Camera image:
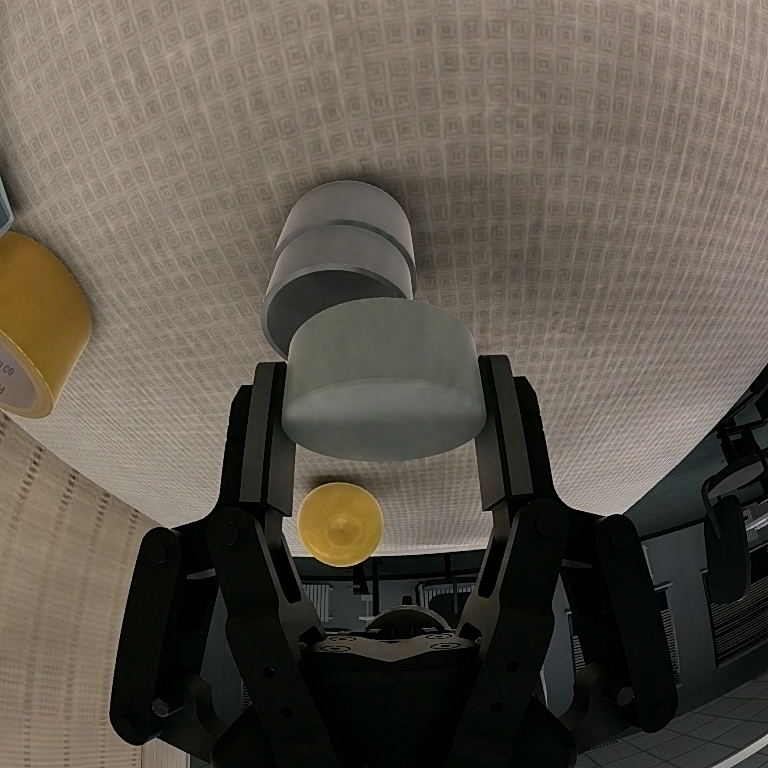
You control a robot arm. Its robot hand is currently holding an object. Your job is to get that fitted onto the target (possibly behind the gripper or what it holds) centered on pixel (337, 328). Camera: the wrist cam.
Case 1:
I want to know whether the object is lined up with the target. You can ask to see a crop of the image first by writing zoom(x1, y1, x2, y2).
zoom(160, 120, 570, 530)
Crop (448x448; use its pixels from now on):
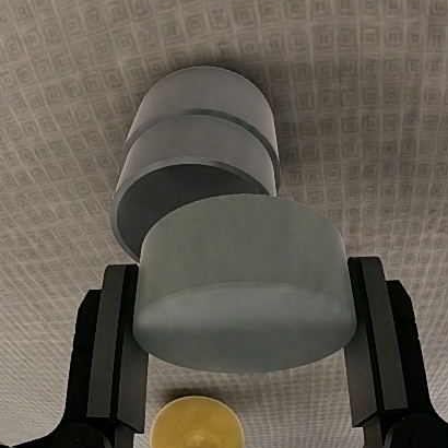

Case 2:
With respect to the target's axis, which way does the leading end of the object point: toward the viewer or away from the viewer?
toward

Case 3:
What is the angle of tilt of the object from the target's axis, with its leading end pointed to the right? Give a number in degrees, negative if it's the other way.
-1

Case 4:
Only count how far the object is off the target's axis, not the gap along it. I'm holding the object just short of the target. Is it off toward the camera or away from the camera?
It's off away from the camera.

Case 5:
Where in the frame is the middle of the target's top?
[193, 228]

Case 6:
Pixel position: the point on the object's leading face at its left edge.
[142, 259]

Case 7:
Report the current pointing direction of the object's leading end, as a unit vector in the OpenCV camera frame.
[-0.02, -0.88, 0.48]

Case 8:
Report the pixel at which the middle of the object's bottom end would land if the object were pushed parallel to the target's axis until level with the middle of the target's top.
[242, 237]

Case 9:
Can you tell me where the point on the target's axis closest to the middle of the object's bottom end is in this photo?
[191, 251]
